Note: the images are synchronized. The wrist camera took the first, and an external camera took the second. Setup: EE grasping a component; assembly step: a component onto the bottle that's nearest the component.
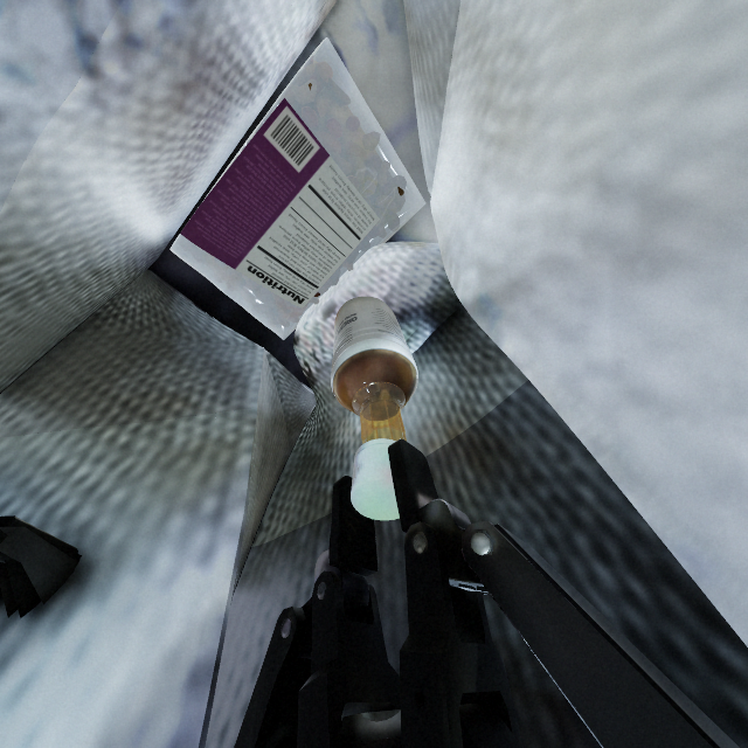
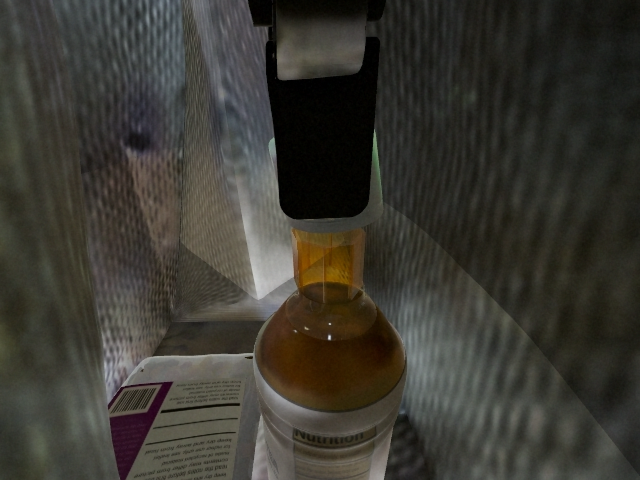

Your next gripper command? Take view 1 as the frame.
Tilt the component's rear end 4 deg right and 6 deg away from the camera, pivoting on its leading end. Move the component 2 mm right and 4 mm towards the camera. Then slide it straight on.
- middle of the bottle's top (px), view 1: (384, 441)
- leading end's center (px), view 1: (382, 459)
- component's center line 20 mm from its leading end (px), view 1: (383, 494)
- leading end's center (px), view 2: (334, 212)
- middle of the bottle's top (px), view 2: (327, 230)
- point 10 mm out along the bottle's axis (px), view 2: (327, 203)
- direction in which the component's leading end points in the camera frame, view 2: [0.14, 0.88, 0.46]
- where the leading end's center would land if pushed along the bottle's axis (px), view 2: (333, 235)
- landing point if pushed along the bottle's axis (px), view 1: (380, 446)
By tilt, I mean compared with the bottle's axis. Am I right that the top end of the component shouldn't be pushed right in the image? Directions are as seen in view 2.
No
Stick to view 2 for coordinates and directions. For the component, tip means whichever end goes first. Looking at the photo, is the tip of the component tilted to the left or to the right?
To the right.
